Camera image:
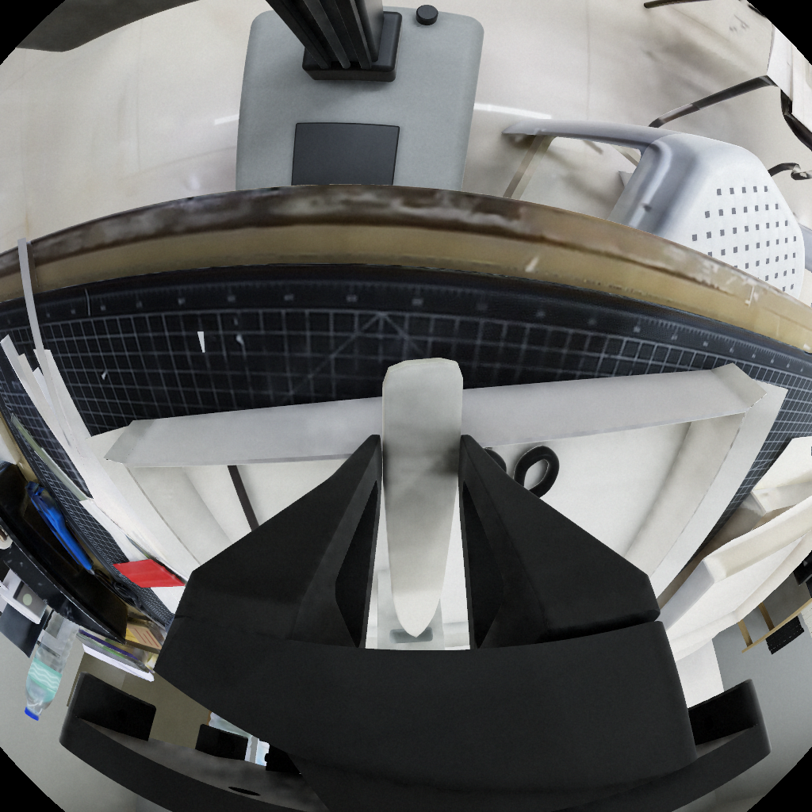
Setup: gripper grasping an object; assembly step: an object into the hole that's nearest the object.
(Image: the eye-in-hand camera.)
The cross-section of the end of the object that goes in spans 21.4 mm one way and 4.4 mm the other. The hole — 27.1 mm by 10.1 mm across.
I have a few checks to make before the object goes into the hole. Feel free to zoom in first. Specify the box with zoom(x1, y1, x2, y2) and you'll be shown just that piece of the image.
zoom(370, 580, 470, 680)
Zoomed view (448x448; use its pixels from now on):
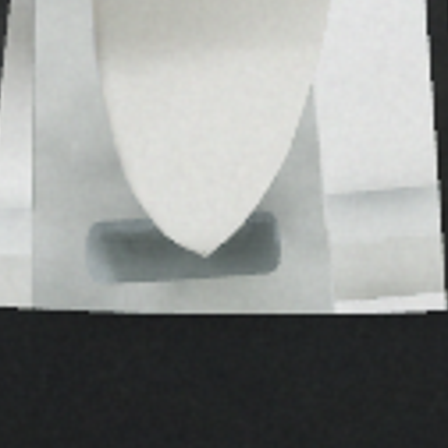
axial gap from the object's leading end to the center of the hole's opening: 0.2 mm
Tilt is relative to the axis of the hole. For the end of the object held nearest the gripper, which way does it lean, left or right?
right
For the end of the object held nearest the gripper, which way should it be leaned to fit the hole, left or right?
left
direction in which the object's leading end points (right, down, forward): [0.00, 0.83, 0.55]
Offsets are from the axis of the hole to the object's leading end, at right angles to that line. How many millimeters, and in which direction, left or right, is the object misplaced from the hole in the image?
2.6 mm, right
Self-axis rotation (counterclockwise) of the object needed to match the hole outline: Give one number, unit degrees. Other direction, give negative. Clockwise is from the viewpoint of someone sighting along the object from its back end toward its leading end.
-9
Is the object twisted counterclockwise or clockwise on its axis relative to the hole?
counterclockwise
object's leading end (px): [201, 245]
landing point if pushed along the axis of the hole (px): [201, 245]
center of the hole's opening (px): [182, 248]
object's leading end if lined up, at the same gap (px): [182, 247]
